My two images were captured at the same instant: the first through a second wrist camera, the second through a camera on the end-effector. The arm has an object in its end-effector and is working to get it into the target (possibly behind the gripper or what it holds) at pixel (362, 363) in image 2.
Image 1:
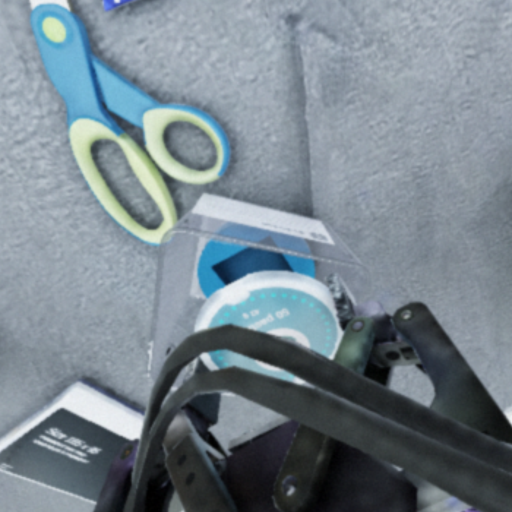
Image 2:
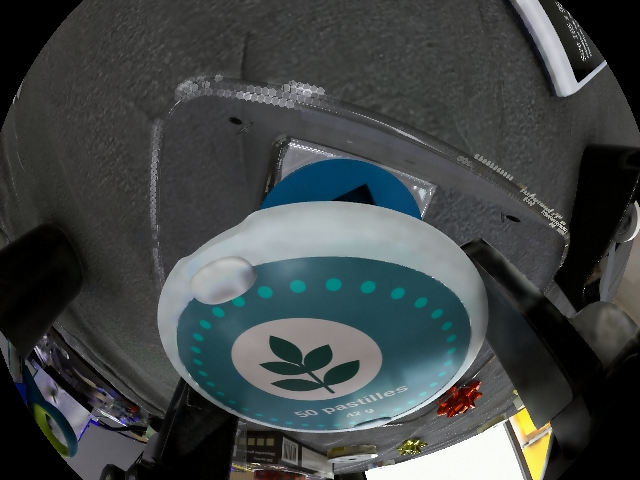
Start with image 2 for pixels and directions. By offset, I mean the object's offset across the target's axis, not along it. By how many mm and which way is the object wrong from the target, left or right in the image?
9.2 mm left
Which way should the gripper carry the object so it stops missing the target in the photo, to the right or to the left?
It should carry it to the right.
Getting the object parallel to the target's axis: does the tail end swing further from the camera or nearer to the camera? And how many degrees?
0°
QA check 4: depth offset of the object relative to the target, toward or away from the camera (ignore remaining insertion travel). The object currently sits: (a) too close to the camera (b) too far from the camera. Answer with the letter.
a
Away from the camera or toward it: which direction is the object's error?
Toward the camera.
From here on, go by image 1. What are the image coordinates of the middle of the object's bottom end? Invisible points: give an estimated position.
(273, 333)
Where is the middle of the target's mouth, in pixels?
(254, 331)
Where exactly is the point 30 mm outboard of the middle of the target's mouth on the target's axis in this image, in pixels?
(253, 376)
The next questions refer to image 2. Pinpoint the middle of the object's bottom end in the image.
(324, 367)
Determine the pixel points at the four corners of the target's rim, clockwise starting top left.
(170, 90), (571, 241), (415, 421), (191, 397)
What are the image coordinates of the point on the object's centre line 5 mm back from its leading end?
(324, 385)
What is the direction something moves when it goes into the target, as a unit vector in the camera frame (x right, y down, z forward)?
[-0.01, -0.44, 0.90]
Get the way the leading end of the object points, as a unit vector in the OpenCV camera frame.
[-0.01, -0.43, 0.90]
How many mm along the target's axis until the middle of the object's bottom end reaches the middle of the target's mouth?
1.6 mm
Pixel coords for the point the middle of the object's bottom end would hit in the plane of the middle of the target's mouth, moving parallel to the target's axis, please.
(324, 361)
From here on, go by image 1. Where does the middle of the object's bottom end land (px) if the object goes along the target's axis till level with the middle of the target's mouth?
(273, 331)
